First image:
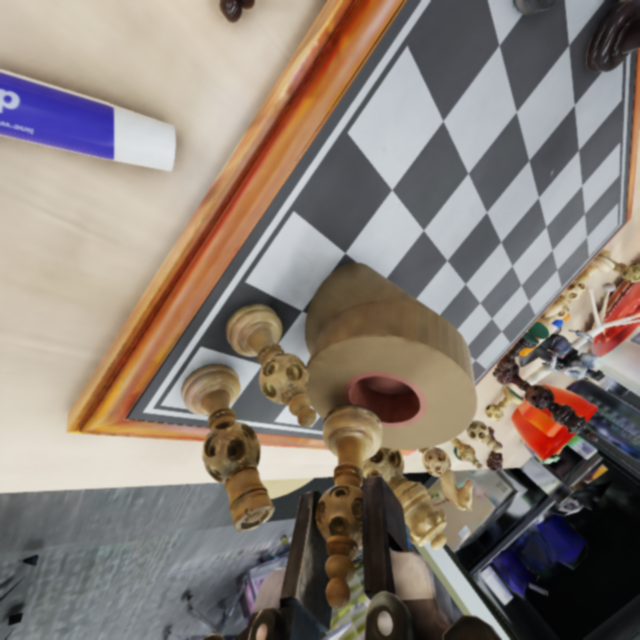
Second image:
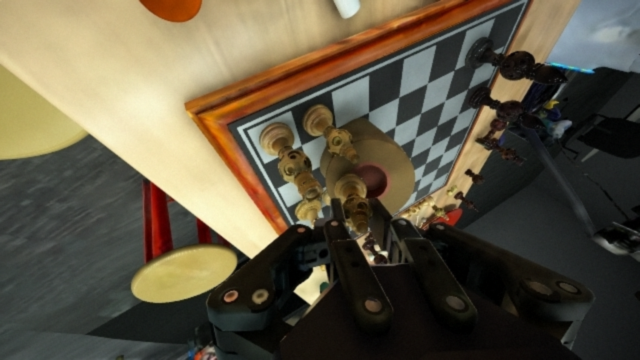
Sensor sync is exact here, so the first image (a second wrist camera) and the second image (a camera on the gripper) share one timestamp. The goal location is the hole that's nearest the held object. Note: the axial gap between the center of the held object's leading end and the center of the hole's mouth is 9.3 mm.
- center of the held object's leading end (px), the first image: x=352, y=425
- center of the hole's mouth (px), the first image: x=383, y=401
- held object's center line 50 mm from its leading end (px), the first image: x=342, y=539
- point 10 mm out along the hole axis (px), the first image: x=381, y=418
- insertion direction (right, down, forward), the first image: [0.26, -0.59, 0.76]
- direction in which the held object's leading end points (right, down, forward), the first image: [0.16, -0.50, 0.85]
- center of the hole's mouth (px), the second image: x=368, y=182
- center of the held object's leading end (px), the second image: x=350, y=188
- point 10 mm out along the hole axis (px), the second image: x=369, y=186
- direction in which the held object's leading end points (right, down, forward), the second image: [0.01, -0.33, 0.94]
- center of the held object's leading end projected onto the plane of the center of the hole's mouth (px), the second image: x=350, y=184
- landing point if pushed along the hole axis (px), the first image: x=356, y=409
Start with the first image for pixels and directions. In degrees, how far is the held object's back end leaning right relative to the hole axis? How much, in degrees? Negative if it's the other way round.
5.9
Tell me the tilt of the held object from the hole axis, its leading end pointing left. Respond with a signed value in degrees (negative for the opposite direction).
5.9
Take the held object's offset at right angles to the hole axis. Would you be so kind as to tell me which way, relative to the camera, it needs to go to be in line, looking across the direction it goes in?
Toward the camera
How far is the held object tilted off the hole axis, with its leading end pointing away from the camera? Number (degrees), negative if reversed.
7.7
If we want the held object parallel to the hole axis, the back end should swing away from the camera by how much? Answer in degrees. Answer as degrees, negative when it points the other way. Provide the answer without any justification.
7.7
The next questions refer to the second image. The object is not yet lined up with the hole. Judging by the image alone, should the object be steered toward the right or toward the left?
Toward the right
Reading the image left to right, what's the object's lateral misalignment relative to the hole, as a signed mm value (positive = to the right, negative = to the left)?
-16 mm
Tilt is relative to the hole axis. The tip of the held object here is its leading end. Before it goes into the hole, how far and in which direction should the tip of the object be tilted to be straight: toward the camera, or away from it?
2.7° toward the camera
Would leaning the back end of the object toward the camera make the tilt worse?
Yes
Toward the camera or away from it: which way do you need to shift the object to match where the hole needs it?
Toward
